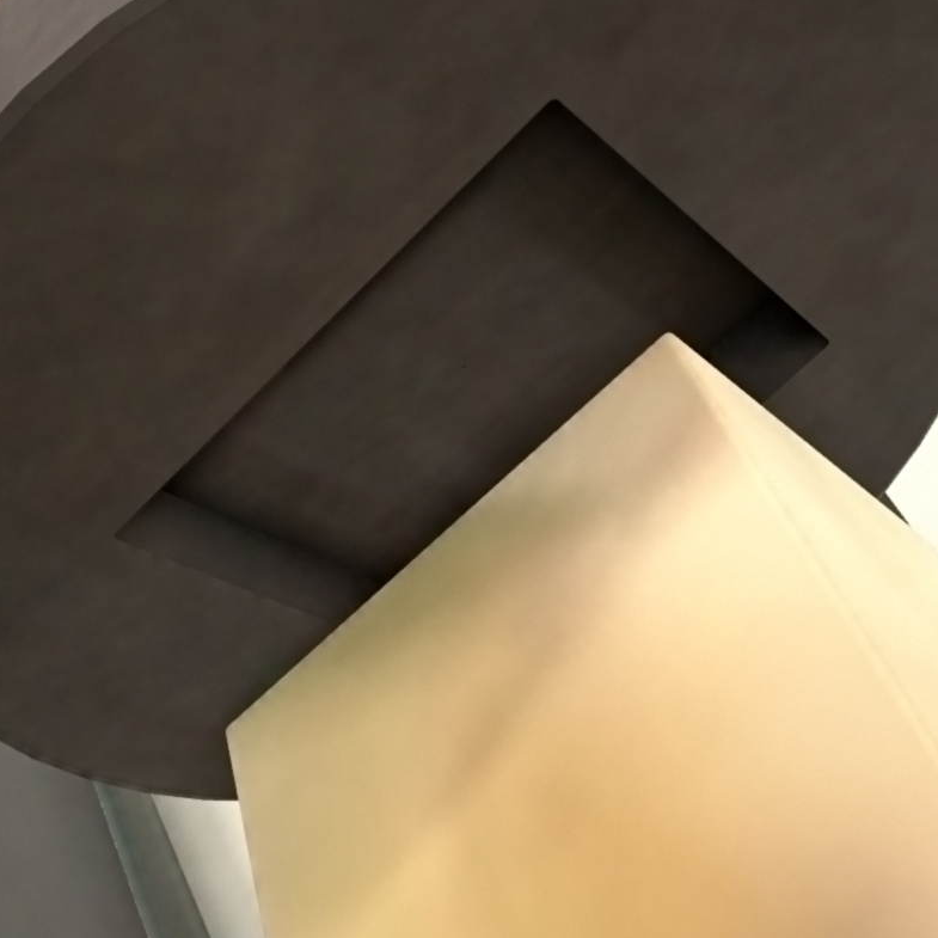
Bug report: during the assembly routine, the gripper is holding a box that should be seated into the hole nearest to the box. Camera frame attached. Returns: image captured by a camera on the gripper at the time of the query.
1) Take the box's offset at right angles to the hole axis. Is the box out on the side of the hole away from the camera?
Yes

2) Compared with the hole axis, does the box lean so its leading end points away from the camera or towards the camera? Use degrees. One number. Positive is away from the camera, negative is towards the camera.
4

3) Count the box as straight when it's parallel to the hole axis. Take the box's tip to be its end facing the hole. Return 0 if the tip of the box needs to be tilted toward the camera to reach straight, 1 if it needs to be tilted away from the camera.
0

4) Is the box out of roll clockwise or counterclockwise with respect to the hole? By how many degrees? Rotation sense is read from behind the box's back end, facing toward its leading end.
0°

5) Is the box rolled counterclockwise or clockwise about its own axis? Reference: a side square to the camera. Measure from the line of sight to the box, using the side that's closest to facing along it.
Counterclockwise
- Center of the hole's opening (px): [499, 432]
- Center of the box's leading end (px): [600, 629]
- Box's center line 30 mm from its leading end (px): [699, 842]
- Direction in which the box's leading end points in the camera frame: [-0.32, -0.60, 0.74]
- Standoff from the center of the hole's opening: 20 mm
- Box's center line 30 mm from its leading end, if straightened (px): [715, 844]
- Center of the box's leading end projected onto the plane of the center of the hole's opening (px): [539, 515]
